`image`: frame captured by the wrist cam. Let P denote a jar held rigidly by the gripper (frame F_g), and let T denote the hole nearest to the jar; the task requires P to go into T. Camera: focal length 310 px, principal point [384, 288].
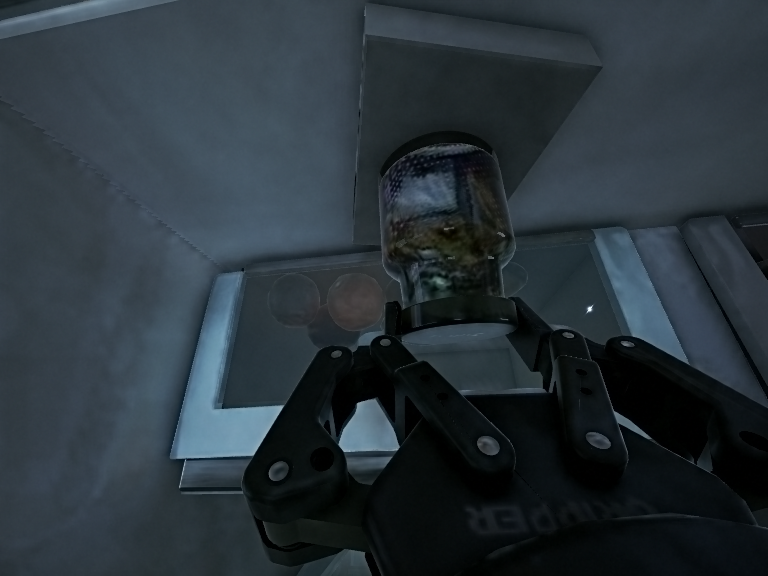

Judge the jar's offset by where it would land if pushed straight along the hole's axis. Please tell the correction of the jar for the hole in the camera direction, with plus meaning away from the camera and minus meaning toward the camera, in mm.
+5.2 mm
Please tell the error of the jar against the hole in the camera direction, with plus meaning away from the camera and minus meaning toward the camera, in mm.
-5.2 mm
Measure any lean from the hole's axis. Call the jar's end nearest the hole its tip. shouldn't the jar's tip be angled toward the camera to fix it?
no
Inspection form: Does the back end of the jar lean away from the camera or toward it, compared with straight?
The back end leans 7° away from the camera.
